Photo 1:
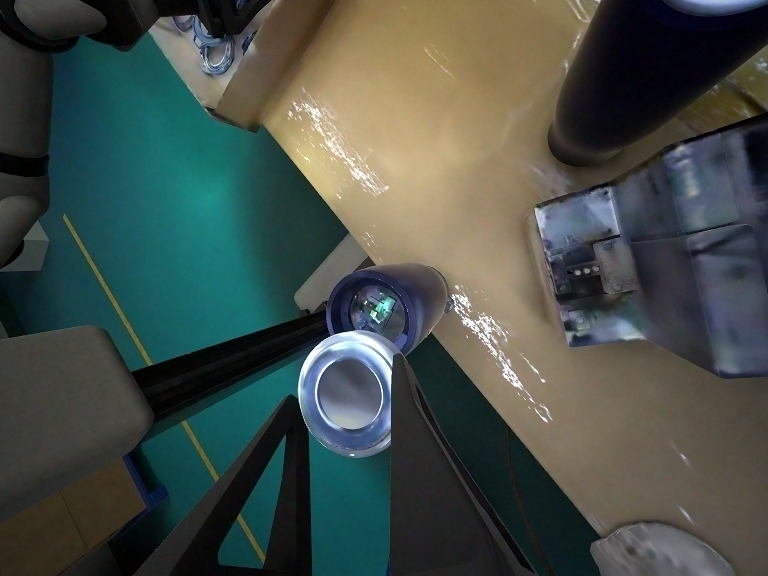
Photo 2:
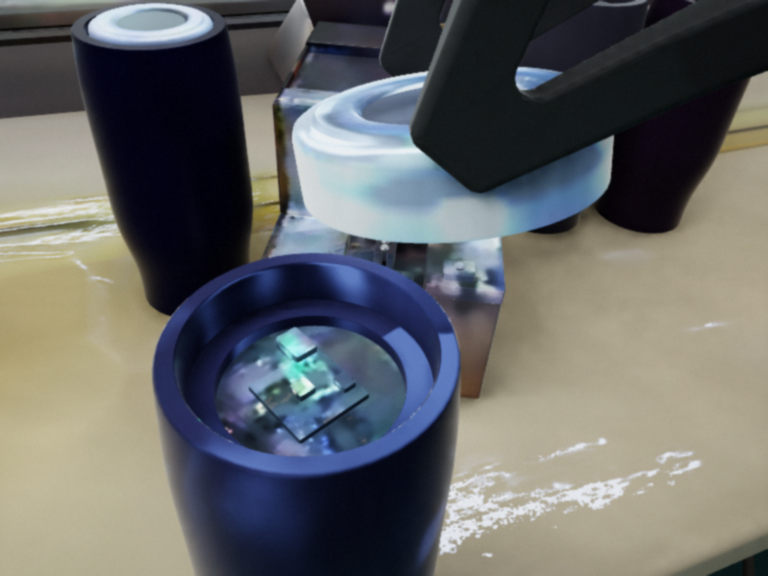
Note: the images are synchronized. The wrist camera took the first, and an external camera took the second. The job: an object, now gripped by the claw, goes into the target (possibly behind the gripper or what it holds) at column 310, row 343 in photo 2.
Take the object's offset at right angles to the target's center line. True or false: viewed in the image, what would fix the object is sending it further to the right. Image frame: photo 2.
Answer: False
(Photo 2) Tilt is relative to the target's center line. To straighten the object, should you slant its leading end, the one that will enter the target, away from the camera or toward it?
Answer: away
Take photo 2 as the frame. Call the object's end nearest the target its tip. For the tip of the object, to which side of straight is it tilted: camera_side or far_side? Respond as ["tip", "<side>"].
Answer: ["tip", "camera_side"]
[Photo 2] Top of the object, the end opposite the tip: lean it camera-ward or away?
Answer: Camera-ward
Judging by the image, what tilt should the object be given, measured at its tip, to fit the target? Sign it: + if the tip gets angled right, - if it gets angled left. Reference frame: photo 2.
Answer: -9°
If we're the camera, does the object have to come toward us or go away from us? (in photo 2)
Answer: toward us
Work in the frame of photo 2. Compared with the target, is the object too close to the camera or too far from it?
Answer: Too far
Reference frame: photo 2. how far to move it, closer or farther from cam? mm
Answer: closer, 6.4 mm
